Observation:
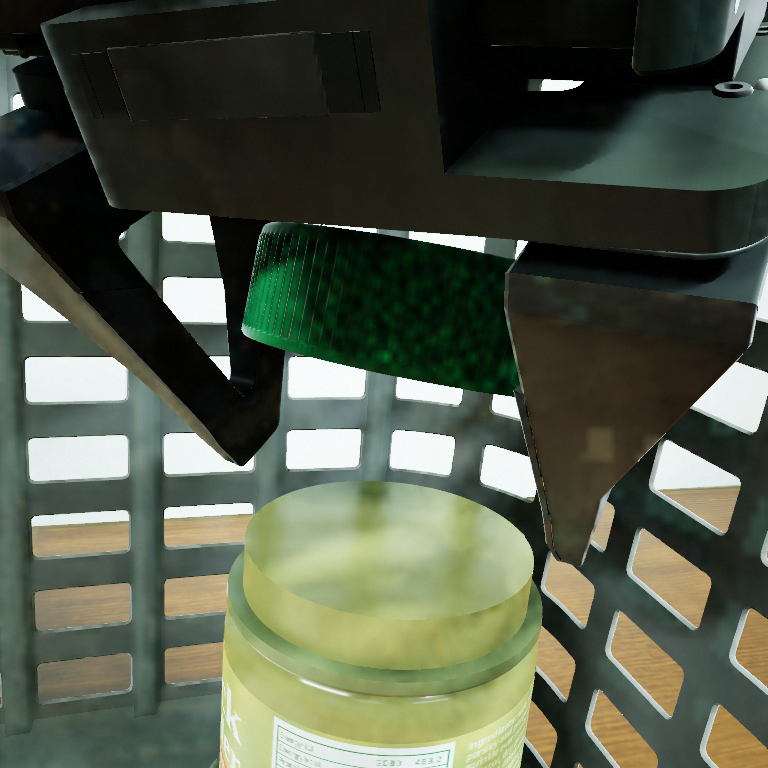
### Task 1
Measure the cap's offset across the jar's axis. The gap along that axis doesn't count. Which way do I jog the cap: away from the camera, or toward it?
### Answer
away

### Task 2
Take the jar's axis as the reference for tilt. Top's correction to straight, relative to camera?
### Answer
9° toward the camera.

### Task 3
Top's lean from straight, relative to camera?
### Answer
9° away from the camera.

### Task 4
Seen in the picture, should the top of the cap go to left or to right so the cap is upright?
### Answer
left

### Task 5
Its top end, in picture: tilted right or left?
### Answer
right

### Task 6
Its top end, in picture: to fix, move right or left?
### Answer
left

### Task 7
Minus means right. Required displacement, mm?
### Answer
3 mm
